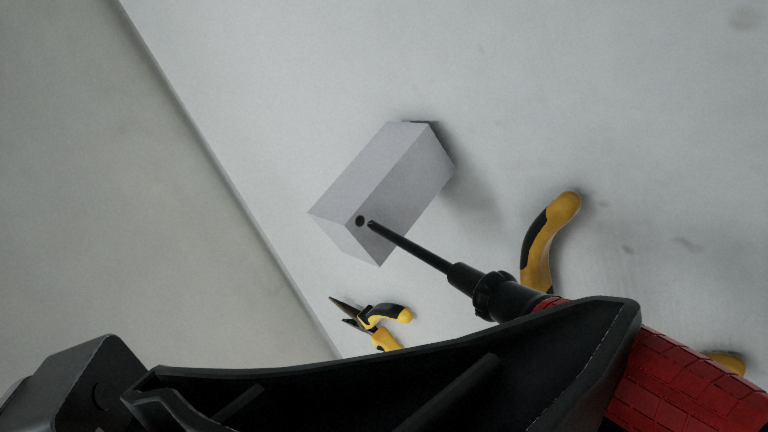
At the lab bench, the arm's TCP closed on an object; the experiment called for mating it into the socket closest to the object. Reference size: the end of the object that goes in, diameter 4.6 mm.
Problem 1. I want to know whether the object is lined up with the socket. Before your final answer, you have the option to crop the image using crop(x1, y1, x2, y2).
crop(330, 180, 430, 280)
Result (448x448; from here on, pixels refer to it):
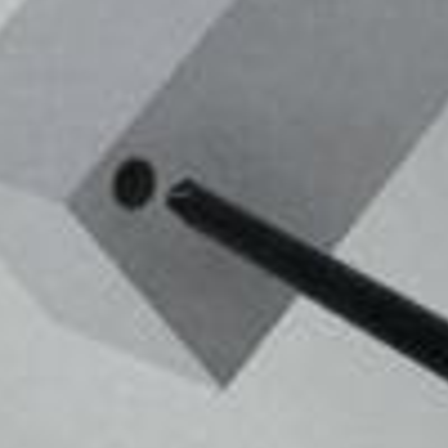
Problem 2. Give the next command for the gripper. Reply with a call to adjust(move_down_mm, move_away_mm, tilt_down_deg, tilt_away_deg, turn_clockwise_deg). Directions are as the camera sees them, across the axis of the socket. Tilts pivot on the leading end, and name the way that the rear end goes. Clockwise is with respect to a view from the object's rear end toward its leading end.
adjust(0.4, 3.2, -6, 9, 0)
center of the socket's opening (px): (134, 184)
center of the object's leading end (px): (171, 191)
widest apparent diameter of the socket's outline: 51 px
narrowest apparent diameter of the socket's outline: 40 px
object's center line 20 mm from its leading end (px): (262, 244)
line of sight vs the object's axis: 30°
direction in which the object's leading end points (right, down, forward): [-0.46, -0.24, 0.86]
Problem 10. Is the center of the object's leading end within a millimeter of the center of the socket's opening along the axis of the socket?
no
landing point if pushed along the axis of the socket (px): (113, 173)
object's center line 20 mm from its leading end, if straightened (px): (295, 230)
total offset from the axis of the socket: 3.2 mm
